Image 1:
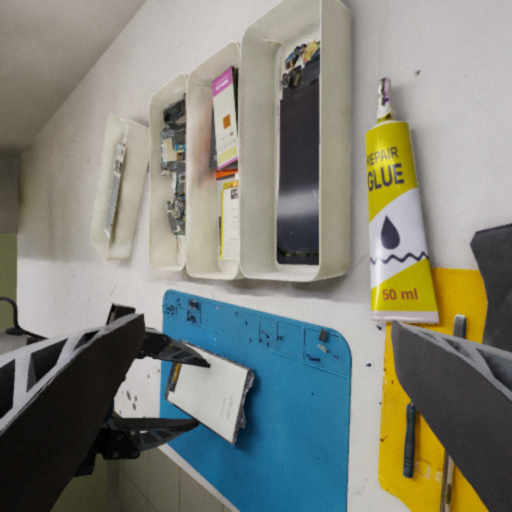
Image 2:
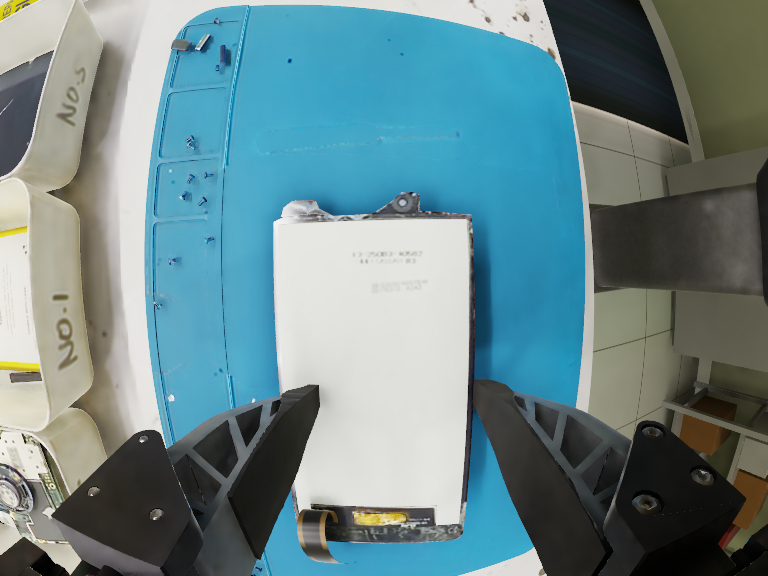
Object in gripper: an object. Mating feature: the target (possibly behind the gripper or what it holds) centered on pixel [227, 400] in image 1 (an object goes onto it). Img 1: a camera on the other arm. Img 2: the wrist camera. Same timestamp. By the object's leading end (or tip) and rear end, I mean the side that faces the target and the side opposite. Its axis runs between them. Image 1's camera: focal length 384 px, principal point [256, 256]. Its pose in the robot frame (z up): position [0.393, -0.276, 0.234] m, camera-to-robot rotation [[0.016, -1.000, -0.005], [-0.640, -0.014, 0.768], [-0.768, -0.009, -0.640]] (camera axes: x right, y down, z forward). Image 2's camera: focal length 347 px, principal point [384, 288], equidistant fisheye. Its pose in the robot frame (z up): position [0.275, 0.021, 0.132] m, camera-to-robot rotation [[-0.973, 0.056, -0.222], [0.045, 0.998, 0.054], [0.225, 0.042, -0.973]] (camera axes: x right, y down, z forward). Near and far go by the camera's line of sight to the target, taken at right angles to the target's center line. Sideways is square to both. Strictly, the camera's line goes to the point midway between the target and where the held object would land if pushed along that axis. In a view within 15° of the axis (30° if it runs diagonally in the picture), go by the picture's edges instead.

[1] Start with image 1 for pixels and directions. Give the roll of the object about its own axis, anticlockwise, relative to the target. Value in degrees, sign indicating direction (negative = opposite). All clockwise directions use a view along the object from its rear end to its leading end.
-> +1
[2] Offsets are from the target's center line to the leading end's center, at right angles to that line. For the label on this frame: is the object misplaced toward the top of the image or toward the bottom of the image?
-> Top
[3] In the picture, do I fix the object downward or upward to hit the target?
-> Fix it downward in the picture.
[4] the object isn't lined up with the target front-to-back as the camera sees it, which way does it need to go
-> forward, toward the camera
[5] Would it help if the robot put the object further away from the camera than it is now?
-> No
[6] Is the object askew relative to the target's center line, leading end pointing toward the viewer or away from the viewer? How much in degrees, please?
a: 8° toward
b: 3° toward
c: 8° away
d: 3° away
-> c
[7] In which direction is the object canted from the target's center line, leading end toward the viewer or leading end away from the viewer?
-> Away
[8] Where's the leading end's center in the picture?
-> [201, 383]
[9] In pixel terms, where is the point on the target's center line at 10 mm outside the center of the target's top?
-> [219, 403]
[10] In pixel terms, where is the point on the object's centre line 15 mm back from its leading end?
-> [189, 383]
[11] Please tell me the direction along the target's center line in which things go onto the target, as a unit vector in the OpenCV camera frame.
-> [0.77, 0.01, 0.64]
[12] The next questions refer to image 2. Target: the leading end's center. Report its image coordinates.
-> [375, 413]
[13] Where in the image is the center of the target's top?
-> [398, 334]
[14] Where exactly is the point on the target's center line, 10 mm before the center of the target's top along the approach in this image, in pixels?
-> [405, 338]
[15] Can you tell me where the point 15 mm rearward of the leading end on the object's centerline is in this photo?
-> [373, 430]
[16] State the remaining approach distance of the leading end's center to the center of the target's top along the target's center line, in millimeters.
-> 16 mm
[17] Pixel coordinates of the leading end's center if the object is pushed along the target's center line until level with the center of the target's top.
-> [367, 399]
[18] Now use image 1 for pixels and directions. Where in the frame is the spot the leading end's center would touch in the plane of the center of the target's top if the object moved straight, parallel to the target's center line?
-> [213, 381]
